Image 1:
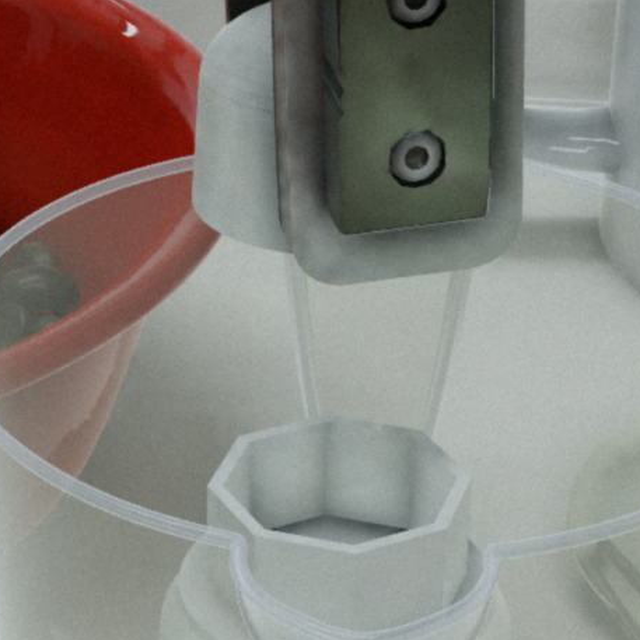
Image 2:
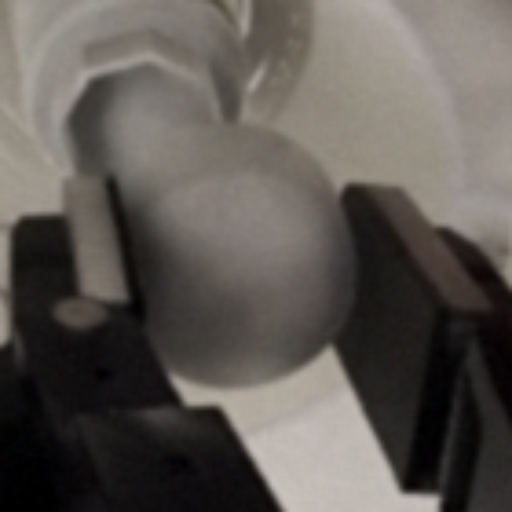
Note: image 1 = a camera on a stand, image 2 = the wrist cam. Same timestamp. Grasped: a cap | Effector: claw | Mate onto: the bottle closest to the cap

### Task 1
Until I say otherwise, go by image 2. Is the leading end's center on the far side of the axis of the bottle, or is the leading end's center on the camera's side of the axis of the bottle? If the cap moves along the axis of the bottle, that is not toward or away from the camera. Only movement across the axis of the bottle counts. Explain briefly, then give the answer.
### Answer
Image 2: leading end at (218, 240), bottle at (139, 136)
Image 1: leading end at (357, 187), bottle at (340, 481)
Let g be the gap along the axis, d the offset away from image 2's camera, and s the offset to the right in image 2
s ≈ 8.4 mm
In image 2 it looks 14.4 mm out along the axis: 0.39 g + 0.92 d - 0.05 s = 14.4
In image 1 it looks 28.4 mm out along the axis: 0.85 g + 0.21 d + 0.48 s = 28.4
Solving: g = 27.6 mm, d = 4.4 mm
=> far side
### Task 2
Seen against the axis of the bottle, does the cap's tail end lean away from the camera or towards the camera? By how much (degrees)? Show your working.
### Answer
If it were straight, the cap would be seen about 28° from end-on
It's seen about 26° from end-on
Its tail end leans 28 - 26 = 2° towards the camera, so its leading end points away from the camera
=> towards, 2°
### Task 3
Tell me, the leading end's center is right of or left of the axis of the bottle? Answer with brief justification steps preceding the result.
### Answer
Leading end at (218, 240), bottle at (139, 136)
Gap along the axis ≈ 27.5 mm
Pushed straight on, it lands at (200, 154)
Its miss has a component of 57.6 px right
Scale that way ≈ 6.85 px/mm
Offset = 57.6 / 6.85 = 8.4 mm
=> right
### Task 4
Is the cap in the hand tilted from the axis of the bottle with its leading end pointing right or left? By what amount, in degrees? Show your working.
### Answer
Leading end at (218, 240)
10 mm back along its center line: (231, 273)
If it were straight, that would be at (226, 278)
The difference has a component of 6.3 px right
At about 8.33 px/mm, that's 6.3 / 8.33 = 0.8 mm
Its tail end leans asin(0.8 / 10) = 5° that way, so its leading end points left
=> left, 5°
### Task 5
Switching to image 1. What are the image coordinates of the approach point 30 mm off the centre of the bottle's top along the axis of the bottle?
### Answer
(349, 207)
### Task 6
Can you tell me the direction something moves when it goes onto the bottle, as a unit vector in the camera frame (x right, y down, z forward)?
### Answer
[-0.02, 0.82, 0.58]
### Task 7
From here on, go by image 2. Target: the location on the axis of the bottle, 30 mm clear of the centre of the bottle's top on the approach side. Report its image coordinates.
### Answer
(149, 228)
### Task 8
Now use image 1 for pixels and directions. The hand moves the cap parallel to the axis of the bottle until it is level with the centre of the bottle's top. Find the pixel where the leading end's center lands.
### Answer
(349, 433)
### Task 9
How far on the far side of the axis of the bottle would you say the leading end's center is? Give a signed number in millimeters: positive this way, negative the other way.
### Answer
+9.5
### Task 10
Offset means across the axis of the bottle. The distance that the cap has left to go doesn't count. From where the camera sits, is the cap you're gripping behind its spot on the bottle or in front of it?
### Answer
Behind
